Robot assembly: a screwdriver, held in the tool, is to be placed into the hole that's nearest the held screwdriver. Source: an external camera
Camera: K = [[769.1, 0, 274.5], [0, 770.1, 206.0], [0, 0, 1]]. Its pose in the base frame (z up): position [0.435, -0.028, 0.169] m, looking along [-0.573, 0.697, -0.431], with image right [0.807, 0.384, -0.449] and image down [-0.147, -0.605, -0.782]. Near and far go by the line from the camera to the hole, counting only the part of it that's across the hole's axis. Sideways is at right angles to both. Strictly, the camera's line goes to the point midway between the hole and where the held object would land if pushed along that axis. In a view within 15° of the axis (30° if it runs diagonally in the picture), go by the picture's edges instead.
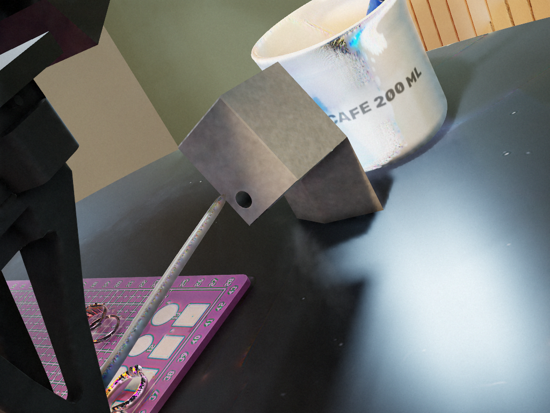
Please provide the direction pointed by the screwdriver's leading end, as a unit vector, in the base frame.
[0.00, 1.00, 0.02]
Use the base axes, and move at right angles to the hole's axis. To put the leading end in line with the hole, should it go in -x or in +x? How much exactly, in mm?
+x, 3.7 mm
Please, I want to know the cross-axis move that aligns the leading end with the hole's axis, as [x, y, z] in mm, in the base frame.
[3.7, -1.1, -4.9]
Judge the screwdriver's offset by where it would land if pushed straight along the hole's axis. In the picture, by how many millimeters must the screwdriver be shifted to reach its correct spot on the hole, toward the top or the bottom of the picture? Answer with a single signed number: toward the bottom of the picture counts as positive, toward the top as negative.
+6.1 mm
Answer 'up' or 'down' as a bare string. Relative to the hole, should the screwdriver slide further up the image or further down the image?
down
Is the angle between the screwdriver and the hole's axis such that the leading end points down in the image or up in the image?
Up
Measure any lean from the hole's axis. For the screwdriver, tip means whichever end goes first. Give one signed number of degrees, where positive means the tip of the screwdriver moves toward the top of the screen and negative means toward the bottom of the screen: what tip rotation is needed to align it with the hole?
-12
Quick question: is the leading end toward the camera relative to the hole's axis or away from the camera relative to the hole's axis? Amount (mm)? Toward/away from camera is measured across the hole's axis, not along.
Away, 1.6 mm
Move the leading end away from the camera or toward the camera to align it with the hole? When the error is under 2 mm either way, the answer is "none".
none
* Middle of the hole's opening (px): (243, 199)
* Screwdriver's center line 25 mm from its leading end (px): (196, 236)
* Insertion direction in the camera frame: [0.47, -0.42, 0.77]
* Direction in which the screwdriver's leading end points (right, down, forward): [0.38, -0.62, 0.69]
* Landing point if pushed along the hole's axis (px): (231, 189)
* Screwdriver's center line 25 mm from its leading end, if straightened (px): (189, 222)
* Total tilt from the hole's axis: 13°
